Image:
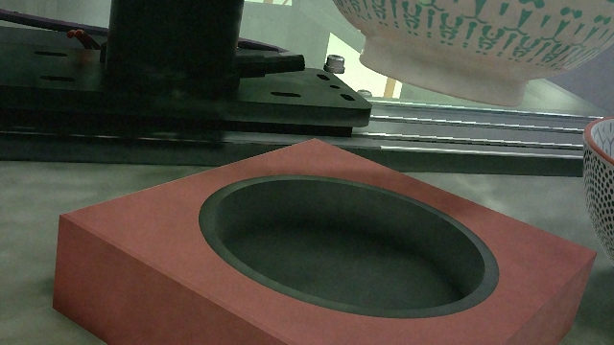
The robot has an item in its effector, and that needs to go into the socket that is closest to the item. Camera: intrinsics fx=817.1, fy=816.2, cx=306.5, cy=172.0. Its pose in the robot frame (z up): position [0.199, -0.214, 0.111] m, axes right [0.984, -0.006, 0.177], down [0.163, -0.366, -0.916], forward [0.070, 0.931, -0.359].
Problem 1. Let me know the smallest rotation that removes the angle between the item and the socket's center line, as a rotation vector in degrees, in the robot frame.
[6, -4, 0]

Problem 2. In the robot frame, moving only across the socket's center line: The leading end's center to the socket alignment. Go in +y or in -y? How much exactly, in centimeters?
3.6 cm -y

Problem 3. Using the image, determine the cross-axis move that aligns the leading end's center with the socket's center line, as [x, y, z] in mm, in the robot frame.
[-23.0, -36.4, 0.0]

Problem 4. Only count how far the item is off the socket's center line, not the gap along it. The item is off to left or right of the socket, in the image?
Right

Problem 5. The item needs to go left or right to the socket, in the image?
Left

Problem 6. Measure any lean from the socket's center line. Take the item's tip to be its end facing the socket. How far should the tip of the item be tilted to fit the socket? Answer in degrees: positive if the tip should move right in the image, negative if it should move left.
+3°

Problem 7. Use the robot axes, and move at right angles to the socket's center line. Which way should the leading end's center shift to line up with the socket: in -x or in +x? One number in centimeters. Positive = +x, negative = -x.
-2.3

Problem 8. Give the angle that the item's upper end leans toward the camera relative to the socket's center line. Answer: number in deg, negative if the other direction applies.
-7

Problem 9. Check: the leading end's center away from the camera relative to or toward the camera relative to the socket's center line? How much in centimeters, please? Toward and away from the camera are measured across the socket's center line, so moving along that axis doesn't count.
4.0 cm away

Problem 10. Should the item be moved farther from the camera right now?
No
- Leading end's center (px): x=438, y=83
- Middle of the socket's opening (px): x=349, y=235
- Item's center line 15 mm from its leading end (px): x=452, y=37
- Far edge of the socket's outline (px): x=364, y=187
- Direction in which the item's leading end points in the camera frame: [-0.24, 0.94, 0.25]
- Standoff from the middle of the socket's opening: 4.1 cm
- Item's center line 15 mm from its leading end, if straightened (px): x=450, y=37
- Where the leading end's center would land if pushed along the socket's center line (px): x=410, y=198
